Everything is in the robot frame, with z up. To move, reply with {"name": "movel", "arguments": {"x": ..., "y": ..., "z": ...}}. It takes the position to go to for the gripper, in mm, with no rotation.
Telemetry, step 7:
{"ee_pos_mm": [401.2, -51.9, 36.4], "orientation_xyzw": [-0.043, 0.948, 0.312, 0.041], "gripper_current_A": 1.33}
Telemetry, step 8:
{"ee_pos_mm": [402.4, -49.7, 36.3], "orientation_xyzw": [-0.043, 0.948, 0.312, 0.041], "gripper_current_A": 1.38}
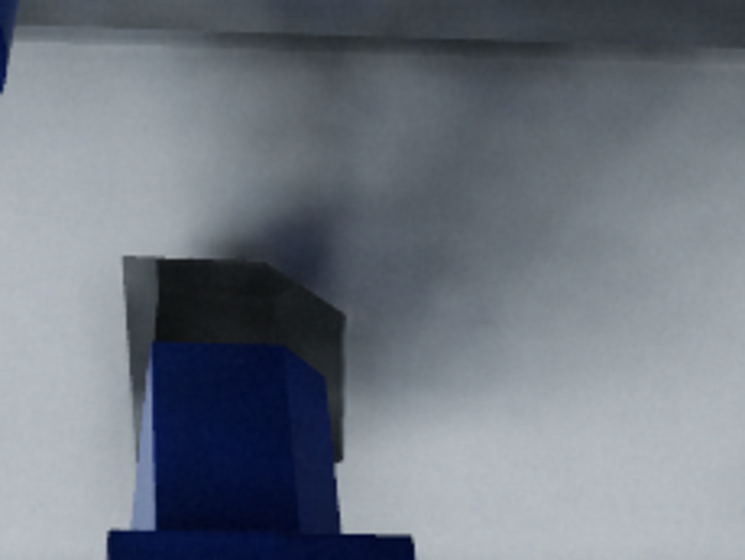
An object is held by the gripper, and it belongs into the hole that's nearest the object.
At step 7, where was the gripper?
[401.2, -51.9, 36.4]
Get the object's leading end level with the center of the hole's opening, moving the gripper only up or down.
{"name": "movel", "arguments": {"x": 402.4, "y": -49.7, "z": 32.6}}
